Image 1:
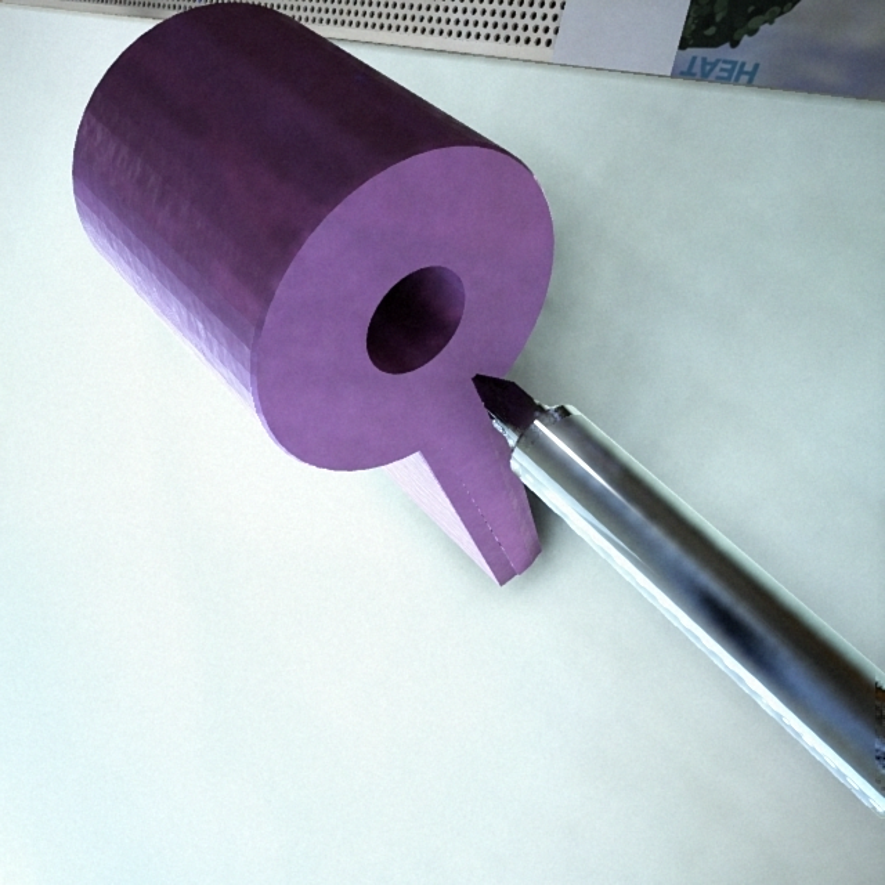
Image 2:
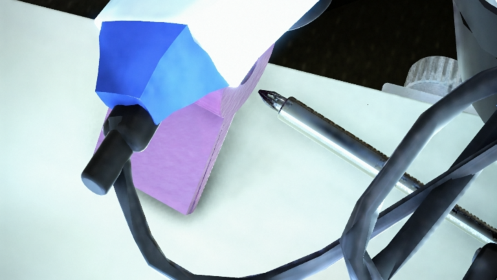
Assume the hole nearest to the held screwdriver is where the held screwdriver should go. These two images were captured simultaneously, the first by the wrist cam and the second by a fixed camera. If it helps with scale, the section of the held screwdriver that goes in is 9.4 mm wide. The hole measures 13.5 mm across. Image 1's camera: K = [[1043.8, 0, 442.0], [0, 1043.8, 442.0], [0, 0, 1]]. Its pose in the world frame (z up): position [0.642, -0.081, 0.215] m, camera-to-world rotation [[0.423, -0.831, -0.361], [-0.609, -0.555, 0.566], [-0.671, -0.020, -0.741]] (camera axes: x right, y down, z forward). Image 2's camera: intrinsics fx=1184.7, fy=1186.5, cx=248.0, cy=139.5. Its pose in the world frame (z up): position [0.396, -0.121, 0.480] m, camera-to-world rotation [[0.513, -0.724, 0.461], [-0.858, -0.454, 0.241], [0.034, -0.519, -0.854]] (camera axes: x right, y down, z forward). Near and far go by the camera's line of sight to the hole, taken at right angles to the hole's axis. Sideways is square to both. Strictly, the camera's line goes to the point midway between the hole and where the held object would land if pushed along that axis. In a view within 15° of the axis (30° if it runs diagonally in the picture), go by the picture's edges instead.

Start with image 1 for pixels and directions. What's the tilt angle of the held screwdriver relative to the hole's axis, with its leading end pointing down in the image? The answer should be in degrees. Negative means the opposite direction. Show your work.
Leading end at (474, 377)
30 mm back along its center line: (671, 554)
If it were straight, that would be at (672, 542)
The difference has a component of 10.5 px down in the image
At about 10.42 px/mm, that's 10.5 / 10.42 = 1.0 mm
Its rear end leans asin(1.0 / 30) = 2° that way, so its leading end points up in the image
Answer: -2

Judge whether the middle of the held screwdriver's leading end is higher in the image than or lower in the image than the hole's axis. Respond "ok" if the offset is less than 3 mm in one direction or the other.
ok

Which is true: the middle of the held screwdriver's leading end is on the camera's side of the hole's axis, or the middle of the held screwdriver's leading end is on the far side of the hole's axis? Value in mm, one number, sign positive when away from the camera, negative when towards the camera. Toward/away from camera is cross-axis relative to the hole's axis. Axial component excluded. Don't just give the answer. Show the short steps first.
Image 1: leading end at (474, 377), hole at (417, 321)
Image 2: leading end at (258, 90), hole at (249, 67)
Let g be the gap along the axis, d the offset away from image 1's camera, and s the offset downward in image 1
s ≈ 0.7 mm
In image 1 it looks 8.9 mm out along the axis: 0.77 g + 0.64 d = 8.9
In image 2 it looks 5.8 mm across the axis (down is positive): 0.8 d + 0.61 s = 5.8
Solving: g = 6.0 mm, d = 6.7 mm
Answer: 6.7

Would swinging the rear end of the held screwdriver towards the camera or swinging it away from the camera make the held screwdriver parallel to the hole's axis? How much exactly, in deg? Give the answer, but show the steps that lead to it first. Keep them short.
If it were straight, the held screwdriver would be seen about 55° from end-on
It's seen about 59° from end-on
Its rear end leans 59 - 55 = 4° away from the camera, so its leading end points towards the camera
Answer: towards, 4°
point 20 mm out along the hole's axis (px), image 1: (537, 421)
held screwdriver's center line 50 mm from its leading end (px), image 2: (376, 164)
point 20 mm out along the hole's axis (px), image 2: (298, 92)
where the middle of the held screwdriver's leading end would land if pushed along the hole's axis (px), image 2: (244, 83)
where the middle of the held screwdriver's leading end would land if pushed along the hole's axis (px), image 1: (442, 350)
